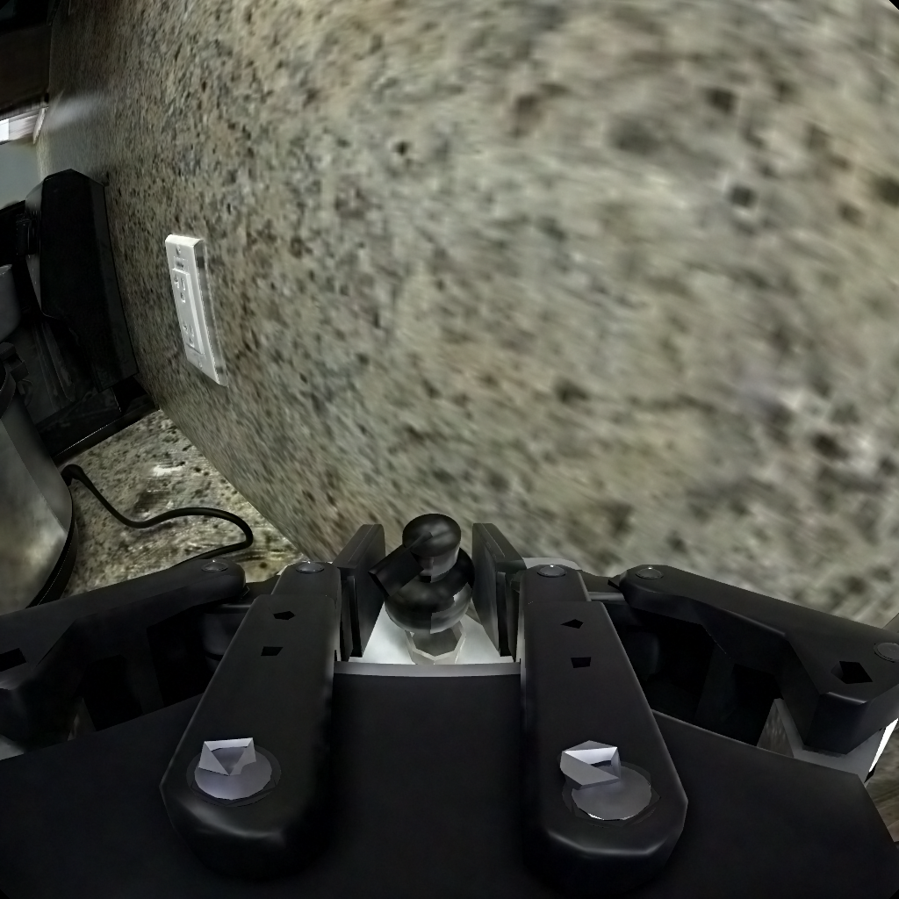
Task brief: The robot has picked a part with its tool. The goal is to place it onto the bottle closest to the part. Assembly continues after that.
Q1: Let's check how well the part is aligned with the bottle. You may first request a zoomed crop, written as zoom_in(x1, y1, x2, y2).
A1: zoom_in(360, 450, 590, 680)
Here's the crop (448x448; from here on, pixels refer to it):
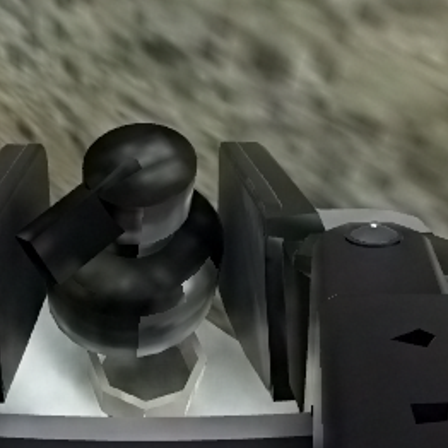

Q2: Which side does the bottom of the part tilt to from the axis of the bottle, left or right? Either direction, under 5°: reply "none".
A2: none

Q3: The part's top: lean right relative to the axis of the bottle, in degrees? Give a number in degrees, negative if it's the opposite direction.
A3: -1

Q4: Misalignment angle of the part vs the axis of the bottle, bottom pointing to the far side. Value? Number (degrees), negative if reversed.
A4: 0

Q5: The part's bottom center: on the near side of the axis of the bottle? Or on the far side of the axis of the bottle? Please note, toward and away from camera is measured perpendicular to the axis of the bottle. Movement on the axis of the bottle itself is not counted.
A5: far side

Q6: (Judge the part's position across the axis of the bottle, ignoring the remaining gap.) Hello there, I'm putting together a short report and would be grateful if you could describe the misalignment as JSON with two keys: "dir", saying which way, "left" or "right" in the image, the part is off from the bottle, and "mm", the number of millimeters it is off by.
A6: {"dir": "left", "mm": 3.8}
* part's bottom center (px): (131, 288)
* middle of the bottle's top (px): (147, 355)
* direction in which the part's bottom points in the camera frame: [-0.07, 0.77, 0.64]
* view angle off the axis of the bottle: 26°
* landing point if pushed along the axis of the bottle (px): (125, 344)
